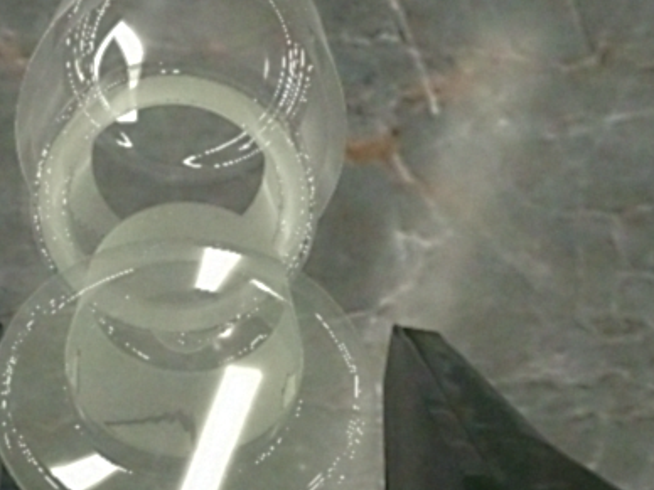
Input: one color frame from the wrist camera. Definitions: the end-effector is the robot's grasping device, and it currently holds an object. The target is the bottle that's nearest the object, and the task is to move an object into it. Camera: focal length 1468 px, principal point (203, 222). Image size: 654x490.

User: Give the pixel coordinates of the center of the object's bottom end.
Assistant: (187, 290)
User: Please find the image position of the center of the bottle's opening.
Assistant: (174, 206)
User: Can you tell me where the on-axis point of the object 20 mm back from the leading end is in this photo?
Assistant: (182, 396)
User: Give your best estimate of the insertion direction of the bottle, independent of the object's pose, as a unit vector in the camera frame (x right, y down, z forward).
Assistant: [0.01, -0.33, 0.94]
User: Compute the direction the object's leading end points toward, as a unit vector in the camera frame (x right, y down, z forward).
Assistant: [0.01, -0.49, 0.87]
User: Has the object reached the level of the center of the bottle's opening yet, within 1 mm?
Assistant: No
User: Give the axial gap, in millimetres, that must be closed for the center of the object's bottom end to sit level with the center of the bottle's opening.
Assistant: 11.2 mm
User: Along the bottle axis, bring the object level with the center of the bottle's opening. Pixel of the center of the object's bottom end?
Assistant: (189, 254)
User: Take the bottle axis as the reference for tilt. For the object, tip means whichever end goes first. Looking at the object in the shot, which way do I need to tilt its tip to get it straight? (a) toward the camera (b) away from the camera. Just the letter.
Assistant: b
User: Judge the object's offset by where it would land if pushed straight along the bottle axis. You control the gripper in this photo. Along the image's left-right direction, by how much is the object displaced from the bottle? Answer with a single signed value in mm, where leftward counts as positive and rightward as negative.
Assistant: -2.2 mm
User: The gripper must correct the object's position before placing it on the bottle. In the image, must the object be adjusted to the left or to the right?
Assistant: To the left
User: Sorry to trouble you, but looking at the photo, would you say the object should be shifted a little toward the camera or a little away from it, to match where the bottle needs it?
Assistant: toward
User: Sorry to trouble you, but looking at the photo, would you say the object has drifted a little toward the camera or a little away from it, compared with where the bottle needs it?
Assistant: away
